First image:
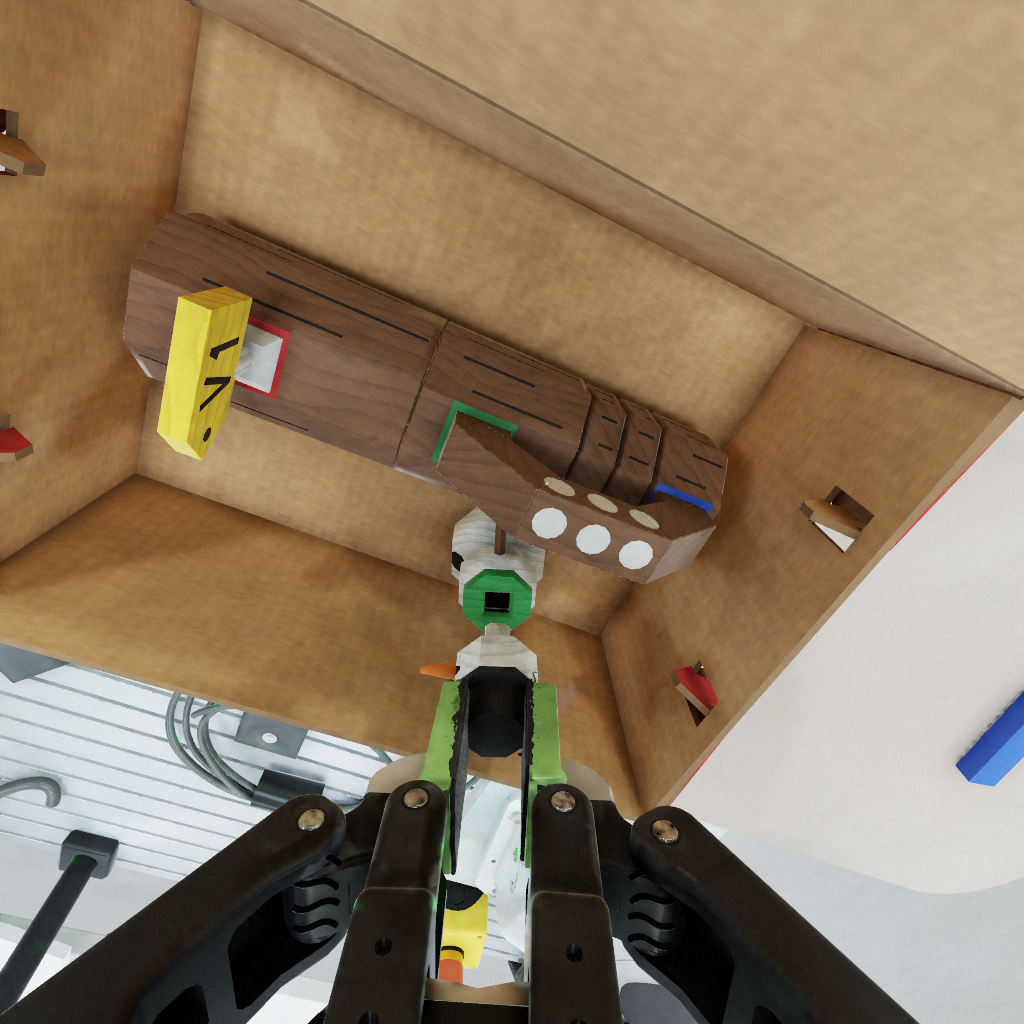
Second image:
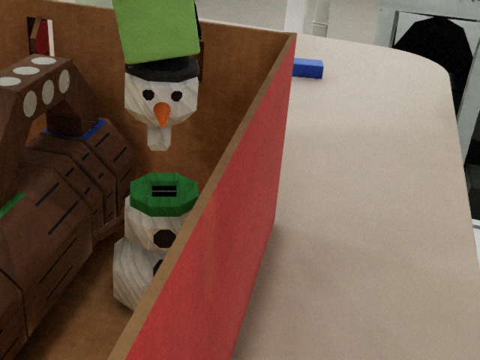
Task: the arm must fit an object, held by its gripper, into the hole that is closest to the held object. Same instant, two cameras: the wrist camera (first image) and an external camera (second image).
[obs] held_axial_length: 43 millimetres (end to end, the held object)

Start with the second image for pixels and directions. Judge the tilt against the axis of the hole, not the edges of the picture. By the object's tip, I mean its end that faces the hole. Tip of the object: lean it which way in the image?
Right
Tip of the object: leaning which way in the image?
Left
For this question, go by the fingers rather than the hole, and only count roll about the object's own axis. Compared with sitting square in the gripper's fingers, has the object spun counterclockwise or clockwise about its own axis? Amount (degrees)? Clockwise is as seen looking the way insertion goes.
Clockwise, 1°
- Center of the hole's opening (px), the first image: (497,604)
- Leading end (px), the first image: (497,629)
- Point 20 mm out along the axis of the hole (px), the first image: (496,641)
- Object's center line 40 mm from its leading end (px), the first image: (495,727)
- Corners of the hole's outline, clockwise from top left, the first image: (483,592), (512,593), (510,616), (482,615)
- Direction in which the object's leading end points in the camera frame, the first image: [-0.01, -0.49, 0.87]
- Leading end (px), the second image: (158,147)
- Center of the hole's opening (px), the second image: (164,188)
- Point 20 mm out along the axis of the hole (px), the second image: (165,139)
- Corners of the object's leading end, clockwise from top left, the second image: (148,143), (167,143), (168,152), (148,151)
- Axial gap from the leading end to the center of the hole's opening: 16.8 mm
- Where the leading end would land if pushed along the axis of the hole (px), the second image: (157,188)
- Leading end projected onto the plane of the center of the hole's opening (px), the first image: (497,598)
